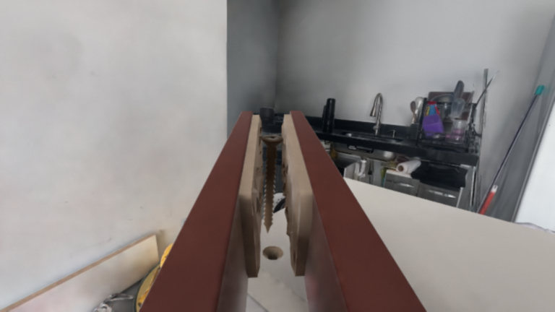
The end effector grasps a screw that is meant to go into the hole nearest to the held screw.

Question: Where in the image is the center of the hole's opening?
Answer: x=272, y=252
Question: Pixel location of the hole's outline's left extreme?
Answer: x=264, y=252
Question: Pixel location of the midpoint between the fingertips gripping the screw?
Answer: x=272, y=145
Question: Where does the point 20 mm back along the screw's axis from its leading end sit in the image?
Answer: x=269, y=185
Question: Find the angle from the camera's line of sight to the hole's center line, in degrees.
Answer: 52
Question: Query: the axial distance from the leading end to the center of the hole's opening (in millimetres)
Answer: 6.6
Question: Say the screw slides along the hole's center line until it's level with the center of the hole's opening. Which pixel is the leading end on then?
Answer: x=266, y=249
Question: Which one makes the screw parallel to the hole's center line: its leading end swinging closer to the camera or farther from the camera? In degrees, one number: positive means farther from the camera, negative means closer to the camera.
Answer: -6
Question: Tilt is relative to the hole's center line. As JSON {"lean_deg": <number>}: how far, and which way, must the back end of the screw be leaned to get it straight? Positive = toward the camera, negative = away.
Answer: {"lean_deg": -6}
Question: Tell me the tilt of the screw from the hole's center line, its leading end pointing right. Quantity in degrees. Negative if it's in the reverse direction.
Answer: 0
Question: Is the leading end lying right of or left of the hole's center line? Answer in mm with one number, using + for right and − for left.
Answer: -2.4
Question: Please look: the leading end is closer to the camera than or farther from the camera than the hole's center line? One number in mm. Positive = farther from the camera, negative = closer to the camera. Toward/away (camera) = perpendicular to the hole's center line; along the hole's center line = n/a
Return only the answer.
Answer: 1.7
